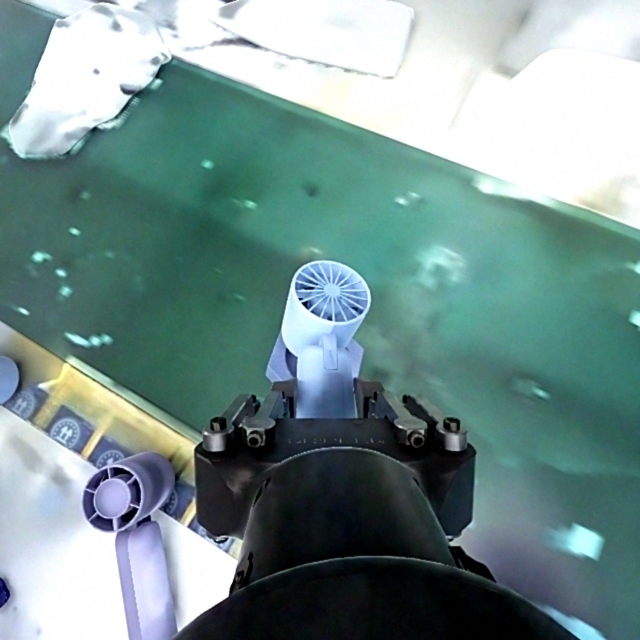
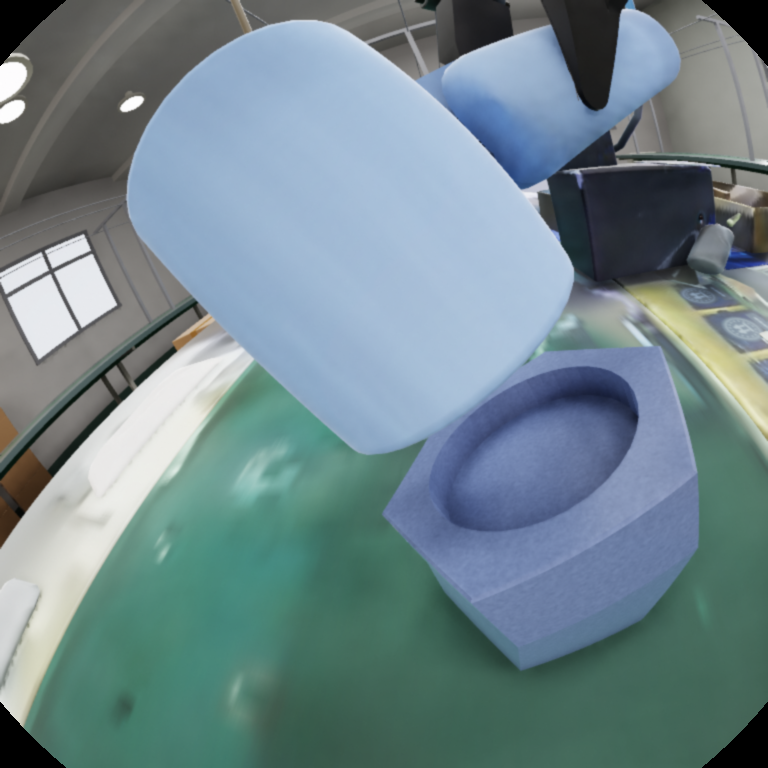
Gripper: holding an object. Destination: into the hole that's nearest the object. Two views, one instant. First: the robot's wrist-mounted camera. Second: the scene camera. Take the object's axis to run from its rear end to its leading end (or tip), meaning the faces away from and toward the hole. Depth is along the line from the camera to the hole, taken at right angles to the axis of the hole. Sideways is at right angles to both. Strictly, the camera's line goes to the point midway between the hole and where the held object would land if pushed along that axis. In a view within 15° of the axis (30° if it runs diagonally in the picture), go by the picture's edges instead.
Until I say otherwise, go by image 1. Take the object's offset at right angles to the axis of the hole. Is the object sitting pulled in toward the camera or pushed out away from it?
Pushed out away from the camera, 2.0 mm.
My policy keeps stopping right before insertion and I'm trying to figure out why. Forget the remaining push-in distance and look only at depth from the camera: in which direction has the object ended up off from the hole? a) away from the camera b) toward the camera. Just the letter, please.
a
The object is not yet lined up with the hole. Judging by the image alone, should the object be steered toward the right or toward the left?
Toward the right
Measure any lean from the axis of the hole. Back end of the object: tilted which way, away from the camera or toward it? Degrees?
Away from the camera, 8°
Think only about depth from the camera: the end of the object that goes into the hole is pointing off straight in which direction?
Toward the camera
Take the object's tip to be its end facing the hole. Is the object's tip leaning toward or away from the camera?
It's leaning toward the camera.
